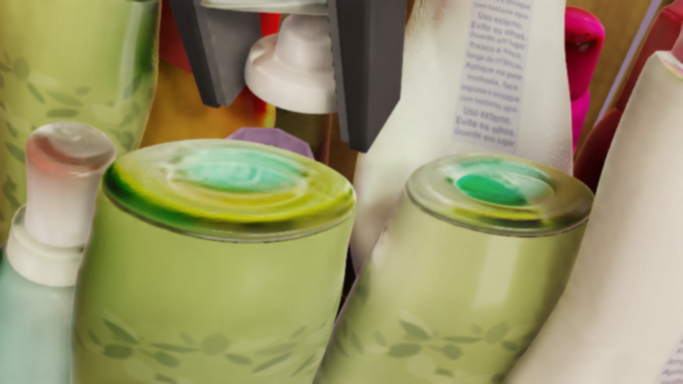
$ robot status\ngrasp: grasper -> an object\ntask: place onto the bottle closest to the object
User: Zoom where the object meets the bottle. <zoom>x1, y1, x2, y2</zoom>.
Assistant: <zoom>150, 0, 420, 270</zoom>
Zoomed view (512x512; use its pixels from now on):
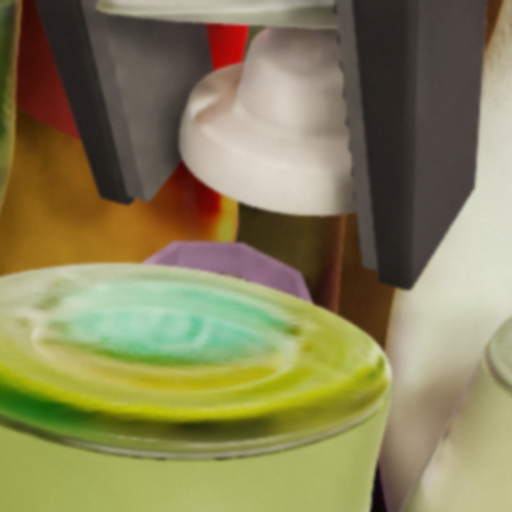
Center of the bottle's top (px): (225, 292)
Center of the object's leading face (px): (295, 159)
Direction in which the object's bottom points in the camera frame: [-0.12, 0.80, 0.59]
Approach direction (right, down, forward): [-0.21, 0.78, 0.59]
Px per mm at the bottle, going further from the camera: 4.1
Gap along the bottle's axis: 22.7 mm
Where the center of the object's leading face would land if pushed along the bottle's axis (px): (265, 296)
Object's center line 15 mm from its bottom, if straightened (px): (316, 59)
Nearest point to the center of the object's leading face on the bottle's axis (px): (252, 154)
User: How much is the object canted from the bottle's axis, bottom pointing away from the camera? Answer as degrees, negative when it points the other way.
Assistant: -1
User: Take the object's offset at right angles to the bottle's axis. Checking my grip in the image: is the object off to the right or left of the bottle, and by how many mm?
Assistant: Right, 5.6 mm
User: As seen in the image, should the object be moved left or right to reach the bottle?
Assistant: Left
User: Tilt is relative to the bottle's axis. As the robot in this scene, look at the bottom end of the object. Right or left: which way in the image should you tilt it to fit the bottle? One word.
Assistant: left
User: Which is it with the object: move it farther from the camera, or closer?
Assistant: Move it closer to the camera, 1.0 mm.
